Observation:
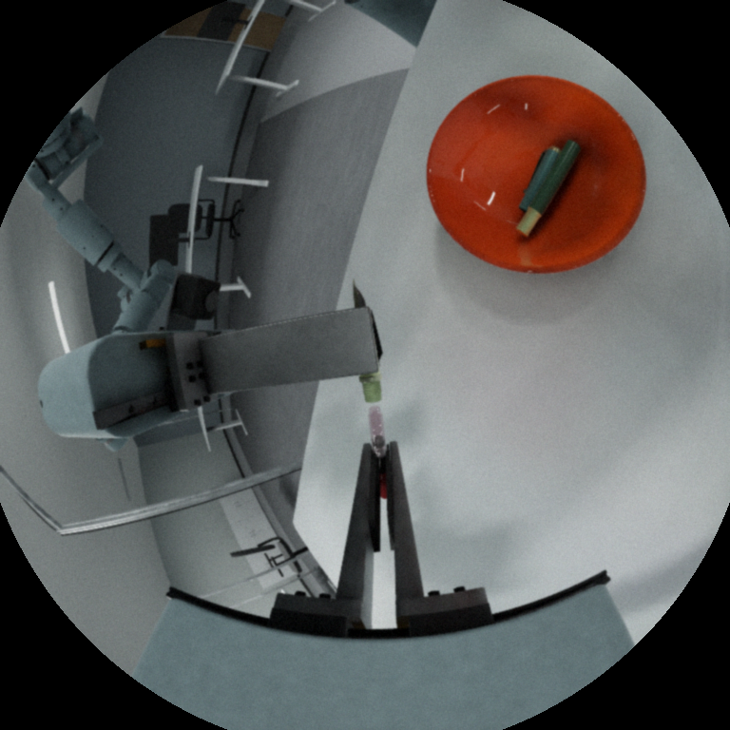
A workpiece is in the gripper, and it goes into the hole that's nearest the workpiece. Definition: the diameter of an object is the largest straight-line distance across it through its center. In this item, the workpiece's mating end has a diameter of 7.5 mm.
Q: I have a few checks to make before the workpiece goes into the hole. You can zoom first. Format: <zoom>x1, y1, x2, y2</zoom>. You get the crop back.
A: <zoom>310, 370, 410, 470</zoom>
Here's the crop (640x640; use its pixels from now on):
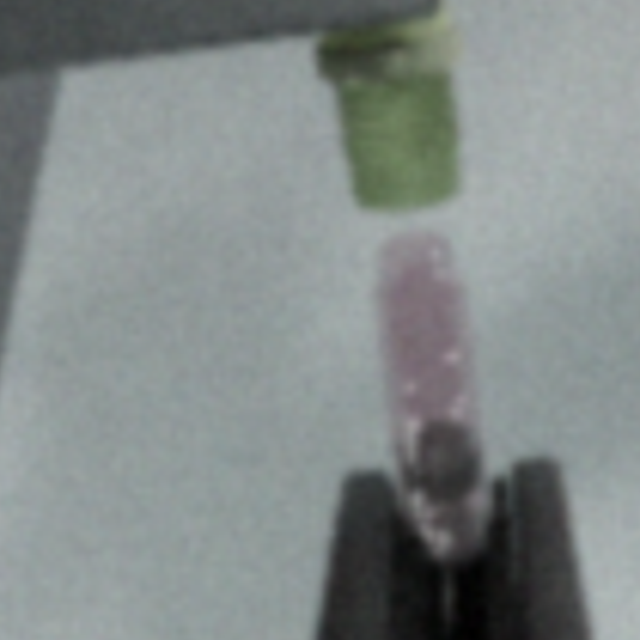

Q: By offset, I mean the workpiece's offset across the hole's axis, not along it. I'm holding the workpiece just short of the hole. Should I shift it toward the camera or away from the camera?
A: I should shift it away from the camera.

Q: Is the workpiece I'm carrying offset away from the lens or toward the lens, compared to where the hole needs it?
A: It's offset toward the lens.

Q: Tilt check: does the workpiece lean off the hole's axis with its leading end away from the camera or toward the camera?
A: Toward

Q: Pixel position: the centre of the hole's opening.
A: (409, 197)

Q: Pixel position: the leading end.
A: (415, 253)

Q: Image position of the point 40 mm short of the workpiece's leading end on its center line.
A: (459, 610)

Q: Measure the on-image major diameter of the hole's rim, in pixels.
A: 92 px

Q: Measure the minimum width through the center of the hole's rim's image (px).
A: 23 px

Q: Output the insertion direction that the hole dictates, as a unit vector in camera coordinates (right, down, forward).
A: [-0.14, -0.98, -0.11]

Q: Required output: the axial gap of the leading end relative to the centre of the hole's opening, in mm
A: 2 mm

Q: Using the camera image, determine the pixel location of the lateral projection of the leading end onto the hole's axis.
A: (413, 227)

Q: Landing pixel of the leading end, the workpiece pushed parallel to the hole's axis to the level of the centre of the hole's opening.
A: (410, 221)

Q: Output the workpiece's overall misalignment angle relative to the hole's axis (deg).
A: 21 degrees
